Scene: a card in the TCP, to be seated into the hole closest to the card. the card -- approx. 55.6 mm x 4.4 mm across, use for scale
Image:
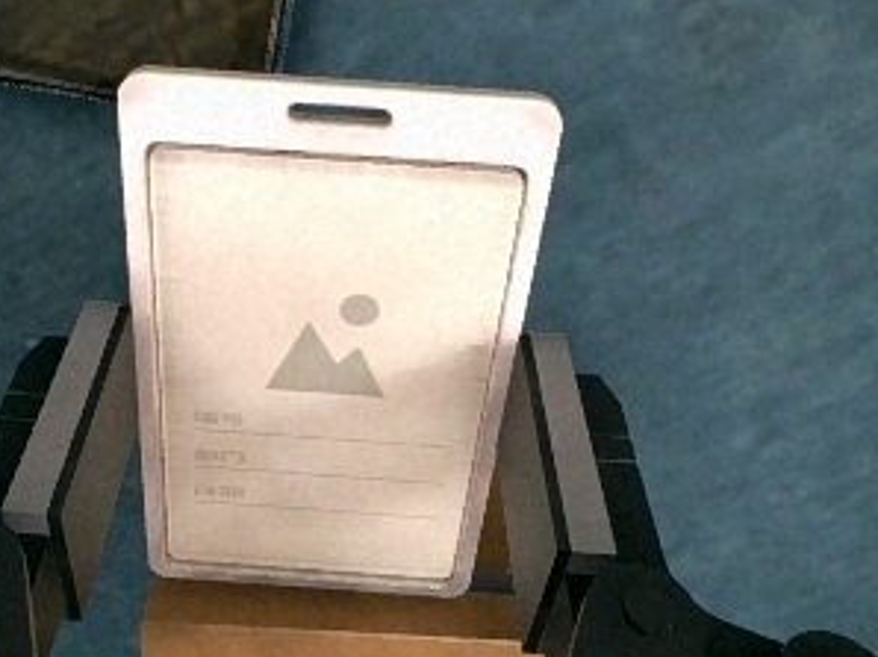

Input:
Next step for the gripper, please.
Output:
Tilt the card's tail end 9° farther from the camera, pivoting on its leading end. Shift the card 11.5 mm right and 3.3 mm farther from the camera. Then guide it straight in.
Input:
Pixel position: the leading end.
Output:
(308, 578)
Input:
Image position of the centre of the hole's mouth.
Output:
(373, 576)
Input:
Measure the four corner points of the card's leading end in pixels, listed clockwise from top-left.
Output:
(159, 556), (460, 578), (462, 600), (154, 578)
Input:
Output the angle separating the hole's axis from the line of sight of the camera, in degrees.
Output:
47
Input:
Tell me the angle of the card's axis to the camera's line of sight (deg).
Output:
37
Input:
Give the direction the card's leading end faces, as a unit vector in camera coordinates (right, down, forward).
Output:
[-0.06, 0.87, 0.50]
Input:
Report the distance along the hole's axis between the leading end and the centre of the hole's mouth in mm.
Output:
1.7 mm
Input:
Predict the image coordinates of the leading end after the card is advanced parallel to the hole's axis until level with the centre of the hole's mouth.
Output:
(308, 586)
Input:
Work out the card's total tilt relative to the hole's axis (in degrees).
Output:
9
